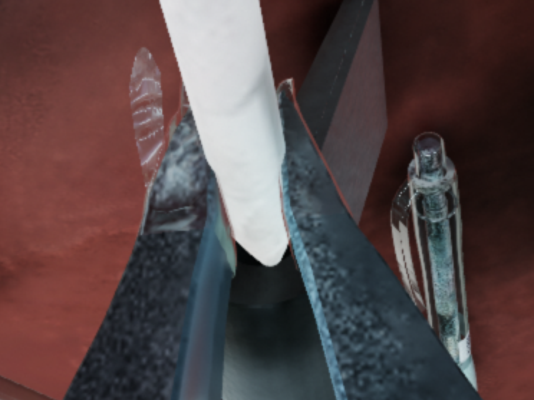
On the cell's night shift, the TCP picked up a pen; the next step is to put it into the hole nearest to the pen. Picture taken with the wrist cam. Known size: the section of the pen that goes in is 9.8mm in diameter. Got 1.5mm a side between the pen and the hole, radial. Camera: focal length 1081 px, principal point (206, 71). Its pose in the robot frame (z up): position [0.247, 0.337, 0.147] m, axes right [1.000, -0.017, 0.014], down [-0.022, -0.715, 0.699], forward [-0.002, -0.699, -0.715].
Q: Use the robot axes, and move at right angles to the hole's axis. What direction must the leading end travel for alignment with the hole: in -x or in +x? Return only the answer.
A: -x
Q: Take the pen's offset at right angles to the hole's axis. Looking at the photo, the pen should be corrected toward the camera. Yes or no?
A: No
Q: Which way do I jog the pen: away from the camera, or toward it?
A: away
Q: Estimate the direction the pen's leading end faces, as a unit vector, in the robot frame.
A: [0.14, -0.98, -0.15]
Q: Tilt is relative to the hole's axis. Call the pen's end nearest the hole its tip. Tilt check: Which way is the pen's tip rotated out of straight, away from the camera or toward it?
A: The tip is rotated 9° away from the camera.
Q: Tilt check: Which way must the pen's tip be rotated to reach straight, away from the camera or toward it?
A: The tip must be rotated 9° toward the camera.
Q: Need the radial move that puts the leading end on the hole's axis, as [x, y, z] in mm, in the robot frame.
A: [-1.3, -0.2, -6.4]
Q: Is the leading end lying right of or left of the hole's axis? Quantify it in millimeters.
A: 0.5 mm right
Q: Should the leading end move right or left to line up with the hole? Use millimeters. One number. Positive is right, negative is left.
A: -0.5
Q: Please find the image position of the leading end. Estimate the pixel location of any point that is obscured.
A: (270, 255)
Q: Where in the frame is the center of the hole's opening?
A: (261, 230)
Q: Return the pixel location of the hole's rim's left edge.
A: (219, 239)
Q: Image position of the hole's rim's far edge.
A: (254, 197)
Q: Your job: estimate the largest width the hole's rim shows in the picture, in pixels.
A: 85
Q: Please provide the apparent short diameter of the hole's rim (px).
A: 68
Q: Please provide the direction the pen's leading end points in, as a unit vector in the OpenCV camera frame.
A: [0.15, 0.59, 0.79]
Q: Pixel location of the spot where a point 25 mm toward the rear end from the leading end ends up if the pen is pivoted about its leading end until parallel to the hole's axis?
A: (245, 140)
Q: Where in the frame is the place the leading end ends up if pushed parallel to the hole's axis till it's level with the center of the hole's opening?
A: (272, 264)
